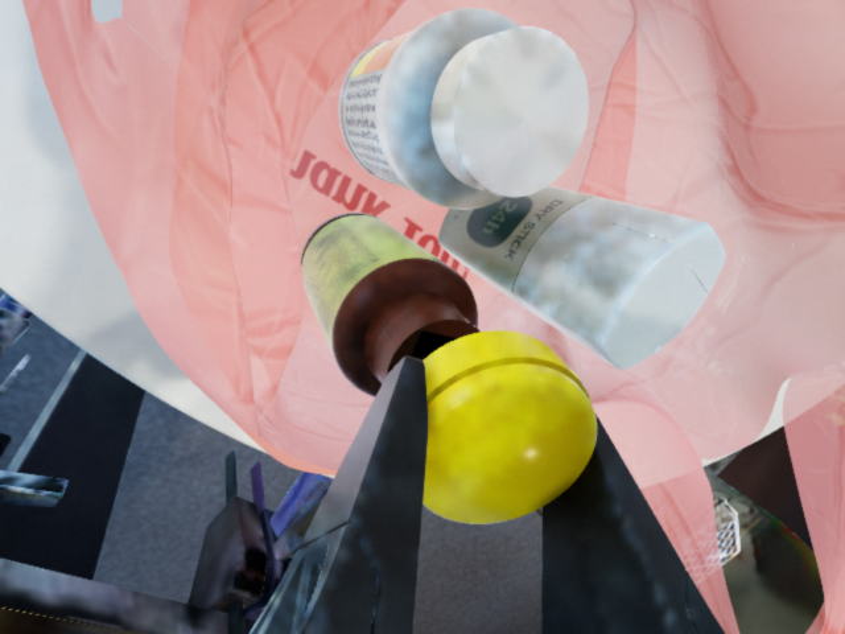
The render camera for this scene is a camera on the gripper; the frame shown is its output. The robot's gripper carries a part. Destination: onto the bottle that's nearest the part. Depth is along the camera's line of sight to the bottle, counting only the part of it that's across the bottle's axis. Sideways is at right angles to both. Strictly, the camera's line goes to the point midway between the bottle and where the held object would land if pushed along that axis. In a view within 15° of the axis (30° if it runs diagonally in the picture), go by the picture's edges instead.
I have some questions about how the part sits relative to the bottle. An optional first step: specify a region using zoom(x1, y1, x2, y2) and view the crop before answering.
zoom(300, 250, 620, 570)
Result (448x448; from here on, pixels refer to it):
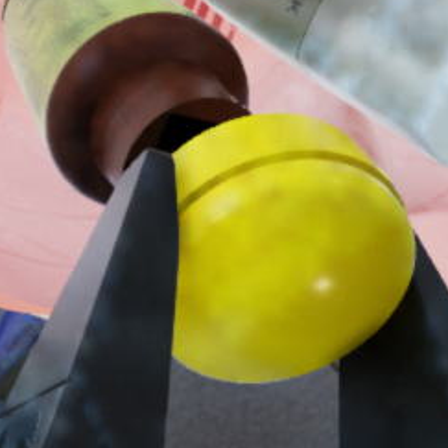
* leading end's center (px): (256, 222)
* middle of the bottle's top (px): (197, 170)
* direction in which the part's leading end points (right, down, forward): [-0.19, -0.46, 0.87]
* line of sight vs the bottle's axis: 38°

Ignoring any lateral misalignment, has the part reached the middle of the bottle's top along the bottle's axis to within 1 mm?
no
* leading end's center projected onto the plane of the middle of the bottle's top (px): (192, 147)
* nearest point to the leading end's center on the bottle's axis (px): (260, 249)

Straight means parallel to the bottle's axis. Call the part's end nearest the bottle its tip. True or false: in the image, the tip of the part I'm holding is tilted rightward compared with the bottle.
True

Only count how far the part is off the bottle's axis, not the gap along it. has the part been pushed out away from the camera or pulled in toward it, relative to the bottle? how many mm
pulled in toward the camera, 5 mm

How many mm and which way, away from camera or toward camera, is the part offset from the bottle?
5 mm toward the camera.
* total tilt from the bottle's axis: 11°
